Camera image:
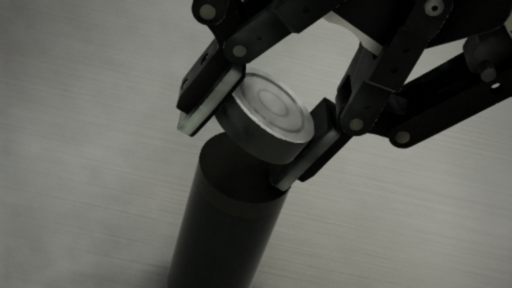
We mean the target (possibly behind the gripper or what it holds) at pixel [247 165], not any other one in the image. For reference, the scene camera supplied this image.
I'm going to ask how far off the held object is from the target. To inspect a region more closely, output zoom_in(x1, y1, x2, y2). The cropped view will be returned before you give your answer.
zoom_in(160, 20, 360, 220)
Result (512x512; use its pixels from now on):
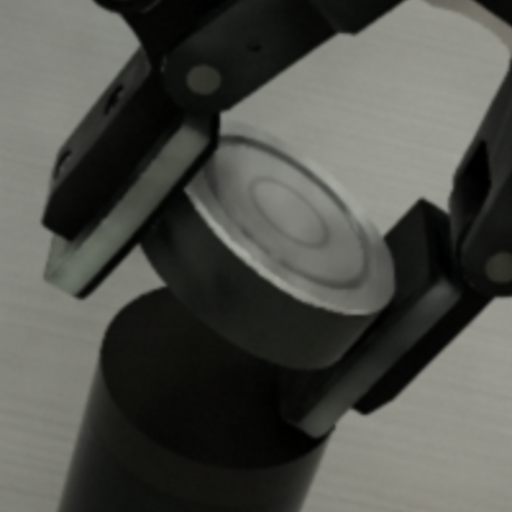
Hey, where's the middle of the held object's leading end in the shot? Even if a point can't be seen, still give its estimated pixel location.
(241, 269)
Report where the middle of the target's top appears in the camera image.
(222, 372)
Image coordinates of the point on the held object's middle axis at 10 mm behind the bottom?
(279, 225)
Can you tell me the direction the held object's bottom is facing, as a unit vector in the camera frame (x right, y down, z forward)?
[-0.57, 0.67, 0.47]
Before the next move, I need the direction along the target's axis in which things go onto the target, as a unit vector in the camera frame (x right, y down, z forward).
[-0.23, 0.68, 0.70]
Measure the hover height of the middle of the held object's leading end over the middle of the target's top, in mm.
24.1
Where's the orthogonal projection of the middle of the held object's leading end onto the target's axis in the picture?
(257, 269)
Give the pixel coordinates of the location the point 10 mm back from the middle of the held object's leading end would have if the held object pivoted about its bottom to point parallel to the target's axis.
(256, 223)
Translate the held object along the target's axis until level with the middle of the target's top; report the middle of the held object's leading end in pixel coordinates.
(207, 373)
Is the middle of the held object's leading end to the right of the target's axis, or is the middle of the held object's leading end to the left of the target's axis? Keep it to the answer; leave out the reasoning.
Left
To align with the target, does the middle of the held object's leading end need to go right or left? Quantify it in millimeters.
2.4 mm right
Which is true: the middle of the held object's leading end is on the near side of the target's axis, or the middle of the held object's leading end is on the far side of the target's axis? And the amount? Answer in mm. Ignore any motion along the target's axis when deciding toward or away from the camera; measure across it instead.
1.4 mm to the near side
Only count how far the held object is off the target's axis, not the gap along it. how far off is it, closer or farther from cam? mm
closer, 1.4 mm
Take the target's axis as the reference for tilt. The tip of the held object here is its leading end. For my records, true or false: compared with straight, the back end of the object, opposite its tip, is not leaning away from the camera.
False
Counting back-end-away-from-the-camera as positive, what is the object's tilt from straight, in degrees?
14 degrees
